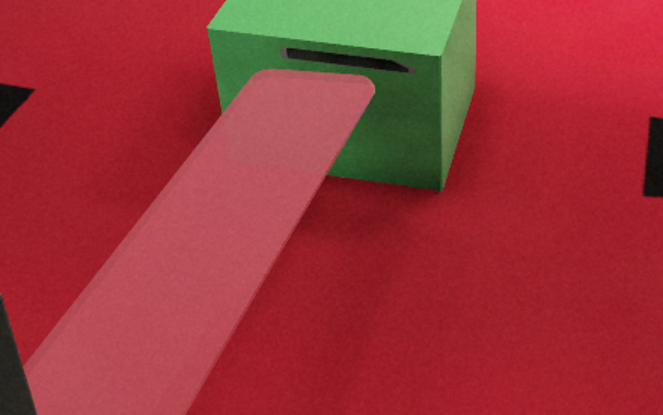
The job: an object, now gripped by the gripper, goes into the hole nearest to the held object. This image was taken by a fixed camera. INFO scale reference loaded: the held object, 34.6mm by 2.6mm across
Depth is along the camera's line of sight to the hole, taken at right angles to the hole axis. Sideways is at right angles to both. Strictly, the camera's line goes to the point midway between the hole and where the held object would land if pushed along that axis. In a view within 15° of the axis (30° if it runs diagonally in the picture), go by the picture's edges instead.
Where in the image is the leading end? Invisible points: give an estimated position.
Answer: (318, 76)
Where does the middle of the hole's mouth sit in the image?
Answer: (347, 60)
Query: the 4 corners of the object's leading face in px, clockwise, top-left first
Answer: (262, 68), (371, 76), (372, 84), (264, 76)
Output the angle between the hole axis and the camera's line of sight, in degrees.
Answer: 38.9°
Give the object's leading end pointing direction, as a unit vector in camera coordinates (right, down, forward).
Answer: [0.26, -0.55, 0.79]
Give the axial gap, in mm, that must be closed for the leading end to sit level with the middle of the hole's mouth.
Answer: 13.9 mm
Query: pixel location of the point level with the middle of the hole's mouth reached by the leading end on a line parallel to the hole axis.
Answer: (333, 47)
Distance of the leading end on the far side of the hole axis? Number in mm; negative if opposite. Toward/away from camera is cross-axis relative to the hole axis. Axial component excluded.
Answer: -1.7
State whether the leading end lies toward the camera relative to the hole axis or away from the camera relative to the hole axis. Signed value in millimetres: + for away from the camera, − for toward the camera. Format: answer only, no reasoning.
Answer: -1.7
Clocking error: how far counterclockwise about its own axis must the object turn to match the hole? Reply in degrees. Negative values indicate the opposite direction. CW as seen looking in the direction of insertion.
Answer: -5.5
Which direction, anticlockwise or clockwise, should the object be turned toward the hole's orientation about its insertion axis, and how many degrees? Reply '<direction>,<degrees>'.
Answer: clockwise,5.5
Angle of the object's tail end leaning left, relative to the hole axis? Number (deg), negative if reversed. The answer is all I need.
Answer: 4.2
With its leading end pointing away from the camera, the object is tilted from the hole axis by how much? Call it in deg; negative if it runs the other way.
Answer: 1.3
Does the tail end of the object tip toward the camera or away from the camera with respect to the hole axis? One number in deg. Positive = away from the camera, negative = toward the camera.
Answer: -1.3
